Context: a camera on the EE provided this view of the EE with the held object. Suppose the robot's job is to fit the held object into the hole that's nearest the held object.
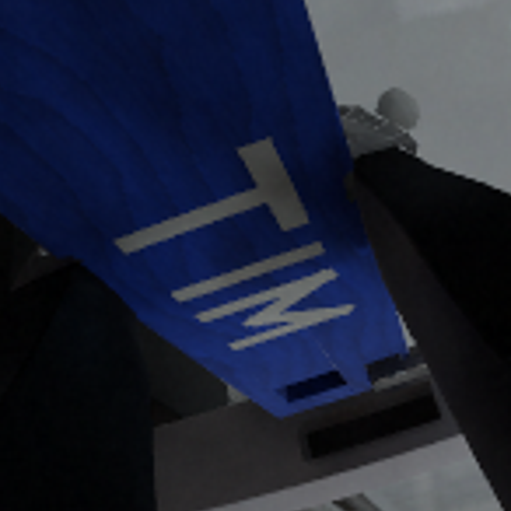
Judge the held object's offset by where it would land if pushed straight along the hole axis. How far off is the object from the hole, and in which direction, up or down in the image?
5 mm up
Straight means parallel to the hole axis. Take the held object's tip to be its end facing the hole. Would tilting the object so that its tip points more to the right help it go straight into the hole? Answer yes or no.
yes
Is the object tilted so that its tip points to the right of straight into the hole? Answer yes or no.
no
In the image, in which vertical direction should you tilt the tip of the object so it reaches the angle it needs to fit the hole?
Down
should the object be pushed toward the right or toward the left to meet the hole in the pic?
toward the right
